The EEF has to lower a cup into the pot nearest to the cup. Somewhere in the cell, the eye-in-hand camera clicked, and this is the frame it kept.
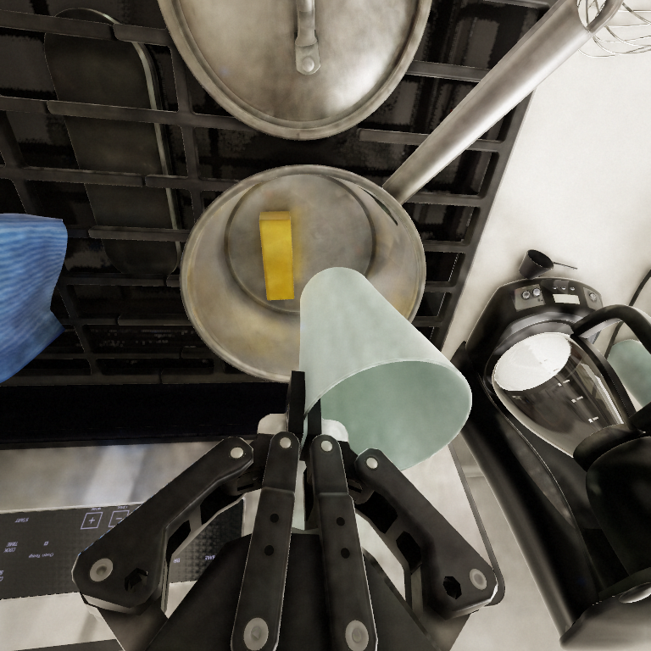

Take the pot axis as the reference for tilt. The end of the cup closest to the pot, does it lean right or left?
It leans left.
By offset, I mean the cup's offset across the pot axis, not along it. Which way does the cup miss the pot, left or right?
right
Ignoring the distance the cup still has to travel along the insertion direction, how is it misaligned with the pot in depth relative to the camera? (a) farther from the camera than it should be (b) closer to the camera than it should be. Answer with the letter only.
a
